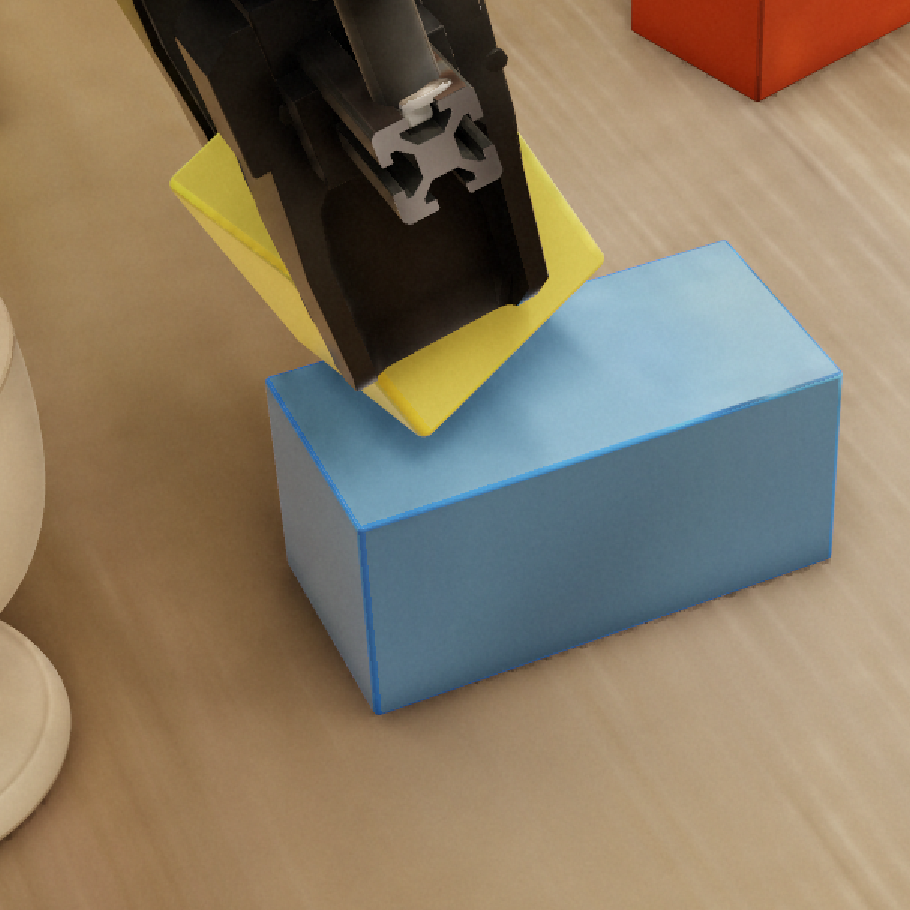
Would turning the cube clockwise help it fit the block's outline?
Yes.

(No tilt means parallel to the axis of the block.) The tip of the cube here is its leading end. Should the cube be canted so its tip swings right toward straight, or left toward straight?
Left

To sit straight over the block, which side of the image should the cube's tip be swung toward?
Left

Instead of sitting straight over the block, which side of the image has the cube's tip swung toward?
Right

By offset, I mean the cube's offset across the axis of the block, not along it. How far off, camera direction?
2.8 mm too far from the camera.

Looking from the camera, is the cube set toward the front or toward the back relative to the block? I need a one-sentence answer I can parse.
It is set toward the back.

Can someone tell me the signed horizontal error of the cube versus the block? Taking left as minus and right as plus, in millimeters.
-11.6 mm

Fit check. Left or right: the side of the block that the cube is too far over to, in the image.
Left

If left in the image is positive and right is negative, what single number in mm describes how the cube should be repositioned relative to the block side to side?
-11.6 mm

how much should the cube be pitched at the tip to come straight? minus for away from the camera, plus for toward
+7°

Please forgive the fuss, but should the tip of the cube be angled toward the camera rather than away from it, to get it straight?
Yes
